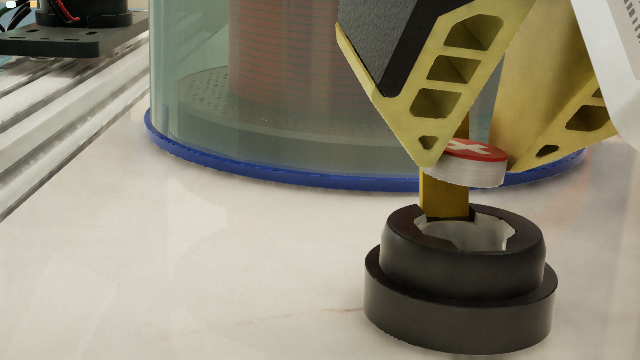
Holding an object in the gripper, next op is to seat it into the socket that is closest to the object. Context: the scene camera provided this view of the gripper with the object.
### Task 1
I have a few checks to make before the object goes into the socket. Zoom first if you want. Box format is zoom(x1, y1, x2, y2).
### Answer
zoom(350, 110, 540, 300)
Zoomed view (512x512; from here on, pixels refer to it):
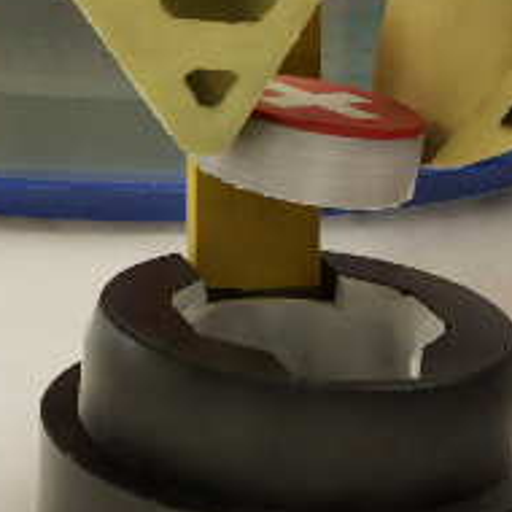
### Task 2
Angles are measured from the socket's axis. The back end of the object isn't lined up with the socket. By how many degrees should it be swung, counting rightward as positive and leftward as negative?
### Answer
-5°
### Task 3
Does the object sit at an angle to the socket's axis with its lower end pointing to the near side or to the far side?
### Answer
near side
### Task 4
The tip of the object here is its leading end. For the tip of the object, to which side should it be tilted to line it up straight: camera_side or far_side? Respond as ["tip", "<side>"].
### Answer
["tip", "far_side"]
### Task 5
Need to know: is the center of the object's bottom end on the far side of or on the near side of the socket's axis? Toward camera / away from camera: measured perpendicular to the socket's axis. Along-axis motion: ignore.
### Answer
far side
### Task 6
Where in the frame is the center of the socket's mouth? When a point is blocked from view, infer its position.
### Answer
[314, 317]
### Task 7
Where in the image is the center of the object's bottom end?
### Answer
[300, 177]
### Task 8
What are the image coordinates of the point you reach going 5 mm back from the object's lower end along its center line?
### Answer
[309, 129]
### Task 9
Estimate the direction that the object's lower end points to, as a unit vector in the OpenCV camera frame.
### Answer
[-0.14, 0.96, 0.25]
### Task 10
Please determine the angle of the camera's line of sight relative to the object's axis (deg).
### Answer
77°
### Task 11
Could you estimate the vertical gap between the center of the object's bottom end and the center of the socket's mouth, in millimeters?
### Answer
12.9 mm
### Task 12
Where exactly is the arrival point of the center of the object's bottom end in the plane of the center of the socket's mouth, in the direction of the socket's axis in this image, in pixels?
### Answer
[289, 300]
